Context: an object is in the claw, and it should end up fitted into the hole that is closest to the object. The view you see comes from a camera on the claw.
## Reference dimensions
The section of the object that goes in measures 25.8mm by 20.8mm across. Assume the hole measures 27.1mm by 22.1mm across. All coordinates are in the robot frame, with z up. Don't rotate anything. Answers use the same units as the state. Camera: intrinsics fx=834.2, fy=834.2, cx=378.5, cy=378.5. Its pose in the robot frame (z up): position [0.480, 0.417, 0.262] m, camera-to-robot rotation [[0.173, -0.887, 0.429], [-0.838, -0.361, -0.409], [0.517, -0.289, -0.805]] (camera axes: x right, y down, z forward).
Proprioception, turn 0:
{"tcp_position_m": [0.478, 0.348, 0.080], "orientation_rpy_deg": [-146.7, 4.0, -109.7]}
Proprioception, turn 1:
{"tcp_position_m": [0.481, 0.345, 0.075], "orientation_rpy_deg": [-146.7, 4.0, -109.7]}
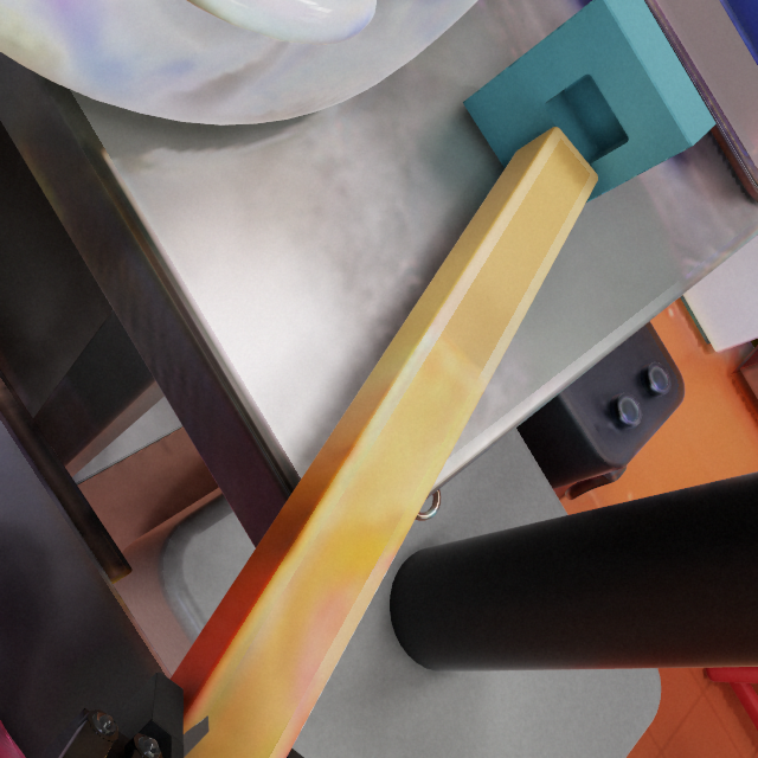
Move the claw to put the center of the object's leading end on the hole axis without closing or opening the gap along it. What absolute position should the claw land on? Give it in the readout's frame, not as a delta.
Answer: [0.484, 0.350, 0.091]
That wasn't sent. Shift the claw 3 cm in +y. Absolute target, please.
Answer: [0.481, 0.375, 0.075]
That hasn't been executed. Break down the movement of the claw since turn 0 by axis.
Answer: [0.003, -0.003, -0.005]
